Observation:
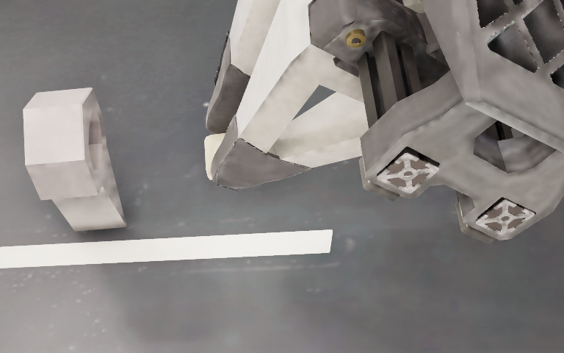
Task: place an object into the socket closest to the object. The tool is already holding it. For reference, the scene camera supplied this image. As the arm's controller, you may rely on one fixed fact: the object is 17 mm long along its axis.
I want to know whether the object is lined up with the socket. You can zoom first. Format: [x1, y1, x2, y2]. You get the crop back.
[60, 40, 270, 250]
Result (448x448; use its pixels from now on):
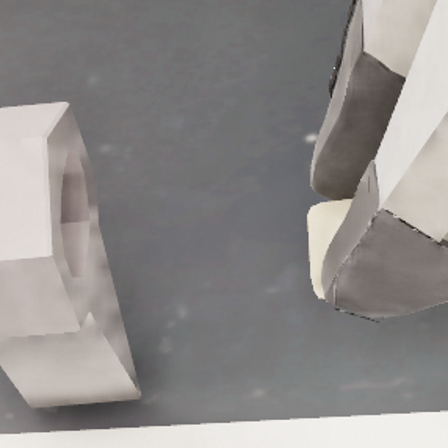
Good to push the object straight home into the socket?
No. Tilt the object's back end 3 deg down in the image and 3 deg toward the camera, pivoting on its leading end. Move the object 8.3 mm up in the image and 3.1 mm toward the camera. Then slide it straight in.
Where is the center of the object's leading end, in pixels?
(311, 253)
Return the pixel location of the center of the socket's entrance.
(75, 215)
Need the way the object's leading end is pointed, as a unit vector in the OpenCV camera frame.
[-0.99, 0.13, 0.03]
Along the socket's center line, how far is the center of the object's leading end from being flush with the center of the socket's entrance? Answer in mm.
32.6 mm
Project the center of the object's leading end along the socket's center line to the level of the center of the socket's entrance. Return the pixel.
(85, 273)
